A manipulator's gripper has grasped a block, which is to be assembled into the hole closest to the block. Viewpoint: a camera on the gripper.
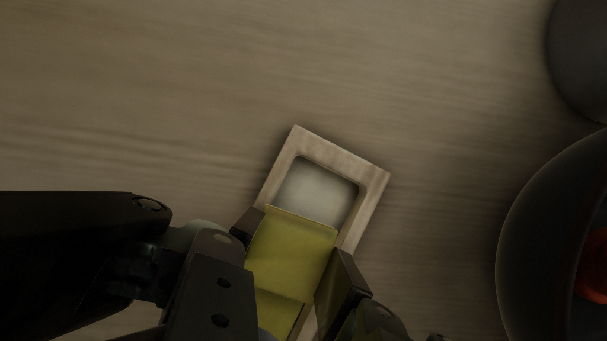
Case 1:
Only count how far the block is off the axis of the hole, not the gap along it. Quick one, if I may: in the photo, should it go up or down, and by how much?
Up, 17 mm

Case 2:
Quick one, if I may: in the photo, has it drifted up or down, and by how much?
Down, 17 mm
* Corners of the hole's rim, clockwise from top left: [297, 151], [369, 188], [334, 261], [259, 226]
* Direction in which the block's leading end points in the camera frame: [-0.11, 0.06, 0.99]
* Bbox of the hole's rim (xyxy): [259, 151, 369, 261]
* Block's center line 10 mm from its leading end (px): [289, 254]
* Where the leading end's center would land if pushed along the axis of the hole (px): [286, 243]
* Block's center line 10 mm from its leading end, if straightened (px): [289, 256]

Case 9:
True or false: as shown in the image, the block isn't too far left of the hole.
False
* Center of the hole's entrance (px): [315, 206]

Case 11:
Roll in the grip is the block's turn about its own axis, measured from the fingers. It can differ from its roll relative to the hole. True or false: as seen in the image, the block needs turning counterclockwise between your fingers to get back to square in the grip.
False

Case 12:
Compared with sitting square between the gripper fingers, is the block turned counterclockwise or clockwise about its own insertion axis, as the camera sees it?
Counterclockwise

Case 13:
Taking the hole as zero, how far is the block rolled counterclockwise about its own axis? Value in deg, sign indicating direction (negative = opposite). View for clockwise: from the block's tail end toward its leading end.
6

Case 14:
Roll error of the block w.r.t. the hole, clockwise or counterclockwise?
Counterclockwise
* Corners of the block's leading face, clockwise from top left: [265, 202], [333, 227], [310, 297], [239, 273]
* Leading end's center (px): [287, 249]
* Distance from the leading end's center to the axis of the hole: 22 mm
